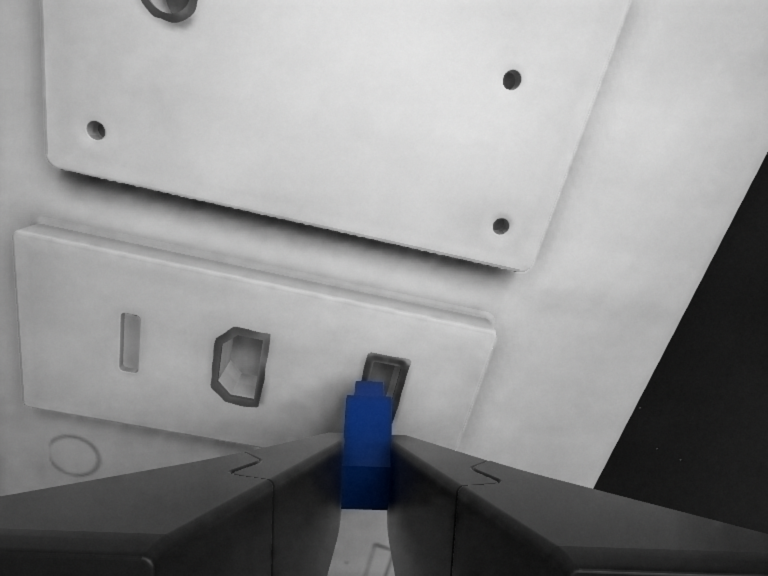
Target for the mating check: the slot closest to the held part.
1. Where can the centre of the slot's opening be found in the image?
[379, 395]
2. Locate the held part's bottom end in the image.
[368, 415]
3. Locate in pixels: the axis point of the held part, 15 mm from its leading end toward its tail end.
[366, 452]
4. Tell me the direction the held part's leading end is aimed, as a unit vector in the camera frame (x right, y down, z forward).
[-0.01, -0.26, 0.97]
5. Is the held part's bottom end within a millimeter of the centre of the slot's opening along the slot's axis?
No
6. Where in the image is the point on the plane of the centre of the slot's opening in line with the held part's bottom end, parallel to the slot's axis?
[368, 395]
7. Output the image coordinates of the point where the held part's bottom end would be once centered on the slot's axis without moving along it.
[379, 414]
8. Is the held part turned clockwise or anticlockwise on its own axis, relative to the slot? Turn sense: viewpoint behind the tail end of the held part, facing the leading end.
Anticlockwise
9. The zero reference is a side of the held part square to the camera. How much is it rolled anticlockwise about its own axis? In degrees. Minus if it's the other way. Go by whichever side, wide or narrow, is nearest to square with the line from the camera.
0
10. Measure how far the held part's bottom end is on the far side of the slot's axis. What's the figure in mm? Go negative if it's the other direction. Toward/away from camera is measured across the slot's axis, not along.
0.2
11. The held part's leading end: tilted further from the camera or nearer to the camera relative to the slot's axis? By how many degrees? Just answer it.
6° further
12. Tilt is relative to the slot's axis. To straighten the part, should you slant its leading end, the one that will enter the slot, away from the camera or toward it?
toward
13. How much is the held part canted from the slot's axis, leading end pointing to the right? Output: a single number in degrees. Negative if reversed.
0
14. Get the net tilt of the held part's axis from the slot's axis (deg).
6
